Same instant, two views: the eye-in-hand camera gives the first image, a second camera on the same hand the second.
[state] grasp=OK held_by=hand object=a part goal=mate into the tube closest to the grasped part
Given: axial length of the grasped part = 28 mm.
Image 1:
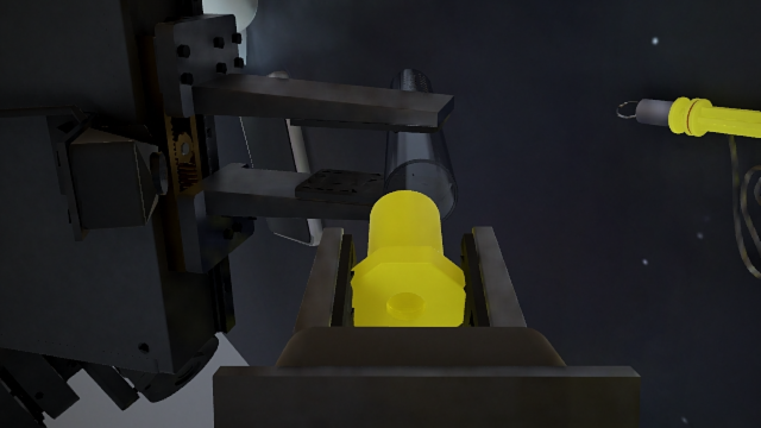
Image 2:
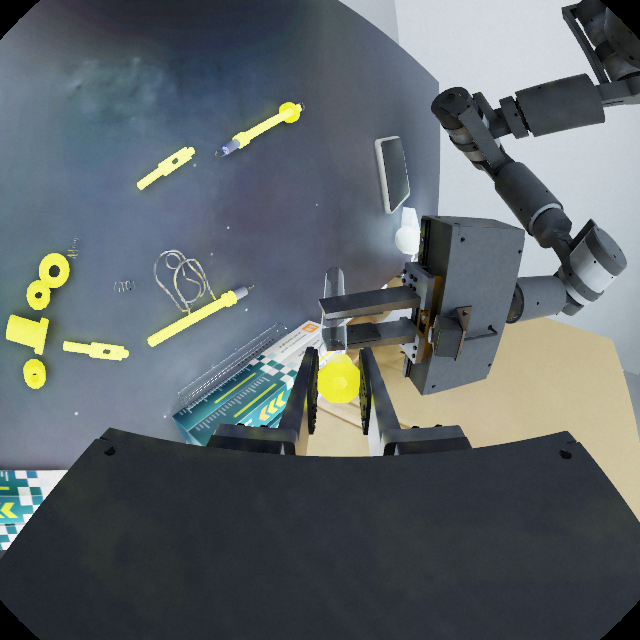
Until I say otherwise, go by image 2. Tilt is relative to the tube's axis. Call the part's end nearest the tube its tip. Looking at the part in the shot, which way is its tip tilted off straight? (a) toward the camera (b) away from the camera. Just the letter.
b

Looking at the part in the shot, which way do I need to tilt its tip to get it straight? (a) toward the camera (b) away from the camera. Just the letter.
a
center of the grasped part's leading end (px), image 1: [404, 217]
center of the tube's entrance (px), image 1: [420, 195]
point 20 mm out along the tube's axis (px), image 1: [423, 225]
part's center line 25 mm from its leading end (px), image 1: [406, 294]
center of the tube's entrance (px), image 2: [333, 351]
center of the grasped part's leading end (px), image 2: [339, 364]
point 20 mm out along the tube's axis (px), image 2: [332, 370]
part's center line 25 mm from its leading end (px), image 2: [339, 381]
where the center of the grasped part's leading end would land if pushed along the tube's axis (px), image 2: [339, 351]
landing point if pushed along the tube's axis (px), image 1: [404, 196]

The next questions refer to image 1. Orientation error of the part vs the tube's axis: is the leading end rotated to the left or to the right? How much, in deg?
right, 1°
